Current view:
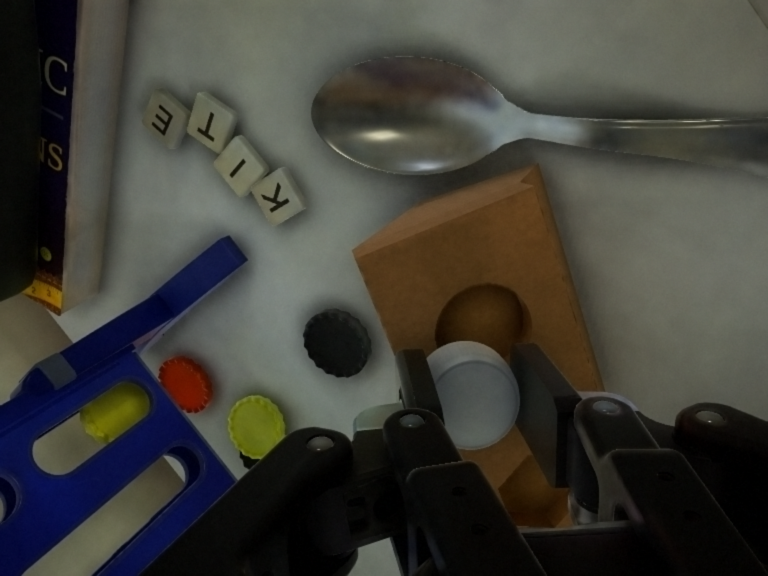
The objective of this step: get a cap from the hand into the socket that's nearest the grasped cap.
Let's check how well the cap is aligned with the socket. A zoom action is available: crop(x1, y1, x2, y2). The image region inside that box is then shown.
crop(300, 220, 590, 510)
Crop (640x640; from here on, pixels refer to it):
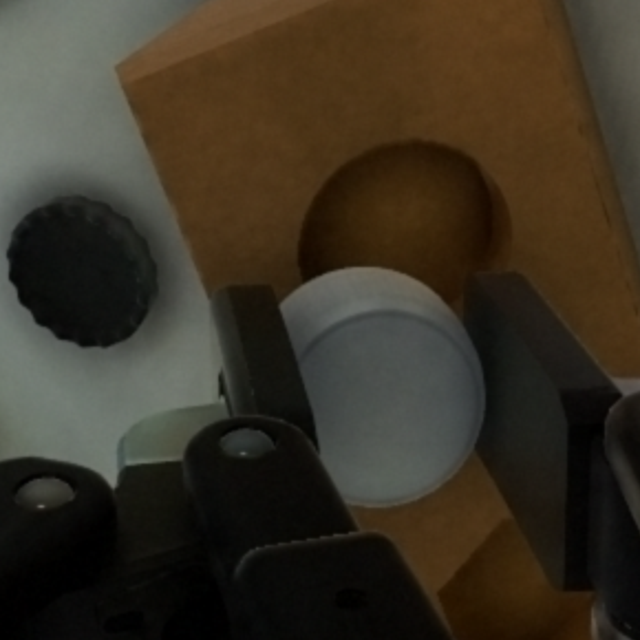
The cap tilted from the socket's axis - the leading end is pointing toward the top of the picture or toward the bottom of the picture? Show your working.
Leading end at [360, 373]
10 mm back along its center line: [376, 400]
If it were straight, that would be at [380, 407]
The difference has a component of 6.7 px toward the top of the picture
At about 7.68 px/mm, that's 6.7 / 7.68 = 0.9 mm
Its rear end leans asin(0.9 / 10) = 5° that way, so its leading end points toward the bottom of the picture
Final answer: Down
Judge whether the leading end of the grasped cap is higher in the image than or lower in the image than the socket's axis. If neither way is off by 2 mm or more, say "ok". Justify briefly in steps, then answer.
Leading end at [360, 373], socket at [406, 246]
Gap along the axis ≈ 15.6 mm
Pushed straight in, it lands at [332, 328]
Its miss has a component of 78.5 px toward the bottom of the picture
Scale that way ≈ 6.85 px/mm
Offset = 78.5 / 6.85 = 11.5 mm
Final answer: Lower
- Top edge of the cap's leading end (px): [361, 266]
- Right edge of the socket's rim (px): [512, 242]
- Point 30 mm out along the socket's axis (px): [477, 327]
